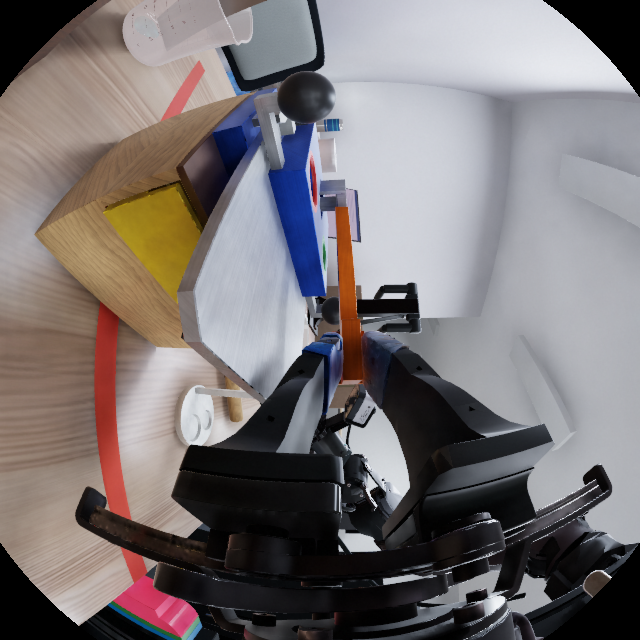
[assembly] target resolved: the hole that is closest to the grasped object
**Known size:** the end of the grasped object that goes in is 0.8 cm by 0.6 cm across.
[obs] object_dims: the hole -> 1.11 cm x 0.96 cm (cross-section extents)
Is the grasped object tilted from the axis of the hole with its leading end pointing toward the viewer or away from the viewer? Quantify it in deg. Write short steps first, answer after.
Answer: If it were straight, the grasped object would be seen about 36° from end-on
It's seen about 48° from end-on
Its tail end leans 48 - 36 = 12° away from the viewer, so its leading end points toward the viewer
Answer: toward, 12 degrees
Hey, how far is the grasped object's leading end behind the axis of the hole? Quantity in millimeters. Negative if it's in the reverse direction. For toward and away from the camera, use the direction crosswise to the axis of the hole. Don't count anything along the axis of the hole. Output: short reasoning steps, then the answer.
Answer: Leading end at [341, 209], hole at [327, 201]
Gap along the axis ≈ 5.2 mm
Pushed straight in, it lands at [341, 204]
Its miss has a component of 2.7 px away from the viewer
Scale that way ≈ 1.26 px/mm
Offset = 2.7 / 1.26 = 2.1 mm
Answer: 2.1
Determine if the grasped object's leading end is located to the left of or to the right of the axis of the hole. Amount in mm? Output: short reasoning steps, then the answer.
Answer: Leading end at [341, 209], hole at [327, 201]
Gap along the axis ≈ 5.2 mm
Pushed straight in, it lands at [341, 204]
Its miss has a component of 14.1 px to the right
Scale that way ≈ 1.59 px/mm
Offset = 14.1 / 1.59 = 8.9 mm
Answer: right, 8.9 mm
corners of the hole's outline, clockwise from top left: [317, 195], [335, 194], [336, 207], [319, 208]
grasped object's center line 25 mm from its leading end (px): [343, 241]
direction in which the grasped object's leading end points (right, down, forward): [-0.01, -0.95, 0.31]
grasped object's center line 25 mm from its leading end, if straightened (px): [342, 235]
